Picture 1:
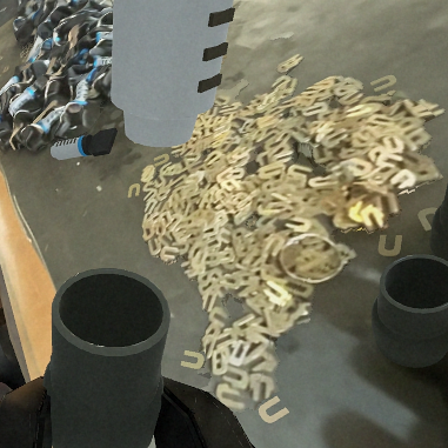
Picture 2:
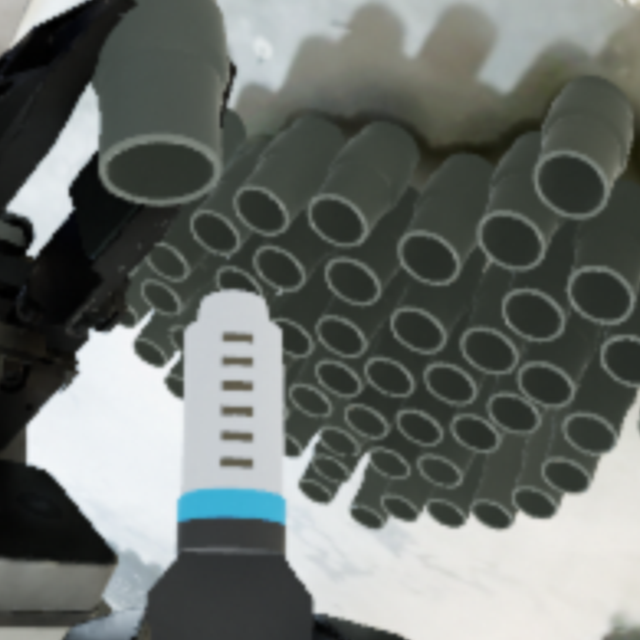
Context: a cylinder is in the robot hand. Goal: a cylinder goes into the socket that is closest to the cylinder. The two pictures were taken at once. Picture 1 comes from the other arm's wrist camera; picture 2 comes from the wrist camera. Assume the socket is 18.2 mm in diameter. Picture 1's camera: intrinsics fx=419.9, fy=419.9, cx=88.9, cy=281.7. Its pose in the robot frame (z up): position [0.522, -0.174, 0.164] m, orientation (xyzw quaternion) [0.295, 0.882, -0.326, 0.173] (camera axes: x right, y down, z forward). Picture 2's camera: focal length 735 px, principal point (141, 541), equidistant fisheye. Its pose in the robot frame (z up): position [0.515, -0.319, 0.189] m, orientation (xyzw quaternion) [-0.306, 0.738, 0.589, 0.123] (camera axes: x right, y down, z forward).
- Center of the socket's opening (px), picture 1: (111, 305)
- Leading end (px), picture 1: (158, 132)
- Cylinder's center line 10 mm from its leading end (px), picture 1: (165, 59)
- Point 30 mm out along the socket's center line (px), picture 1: (125, 138)
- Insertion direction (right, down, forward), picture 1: [-0.02, 0.75, 0.66]
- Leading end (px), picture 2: (233, 305)
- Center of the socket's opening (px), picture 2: (160, 174)
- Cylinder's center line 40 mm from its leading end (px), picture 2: (230, 568)
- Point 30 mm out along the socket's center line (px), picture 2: (161, 331)
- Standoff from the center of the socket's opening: 26.8 mm
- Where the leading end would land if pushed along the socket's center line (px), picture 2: (226, 164)
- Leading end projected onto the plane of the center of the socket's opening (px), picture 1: (139, 269)

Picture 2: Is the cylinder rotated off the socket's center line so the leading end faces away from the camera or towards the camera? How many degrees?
Away, 1°

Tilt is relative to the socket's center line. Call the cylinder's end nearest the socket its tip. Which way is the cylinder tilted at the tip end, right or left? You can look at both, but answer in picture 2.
Right

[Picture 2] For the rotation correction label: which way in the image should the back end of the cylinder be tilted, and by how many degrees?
Right, 2°

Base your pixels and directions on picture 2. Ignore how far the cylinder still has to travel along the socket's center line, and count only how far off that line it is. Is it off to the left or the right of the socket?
right

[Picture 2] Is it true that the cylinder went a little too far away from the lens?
No

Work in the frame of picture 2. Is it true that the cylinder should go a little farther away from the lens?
Yes
